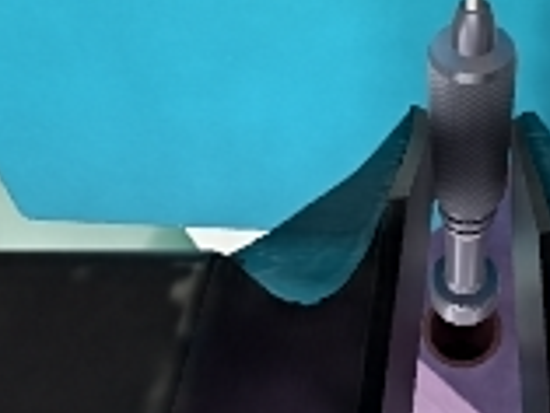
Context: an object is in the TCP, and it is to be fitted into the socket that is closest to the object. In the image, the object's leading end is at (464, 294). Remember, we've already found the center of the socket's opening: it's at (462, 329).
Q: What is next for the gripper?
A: It's lined up and straight, so push it straight in.
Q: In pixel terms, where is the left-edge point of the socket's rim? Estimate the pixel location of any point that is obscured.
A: (429, 327)
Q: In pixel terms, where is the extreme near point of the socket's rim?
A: (460, 361)
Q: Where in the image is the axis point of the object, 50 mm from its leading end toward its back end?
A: (468, 168)
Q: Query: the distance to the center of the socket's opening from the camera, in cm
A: 20.6 cm
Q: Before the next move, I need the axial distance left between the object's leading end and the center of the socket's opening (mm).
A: 17.4 mm
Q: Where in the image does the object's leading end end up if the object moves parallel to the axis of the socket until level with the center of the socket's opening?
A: (462, 330)
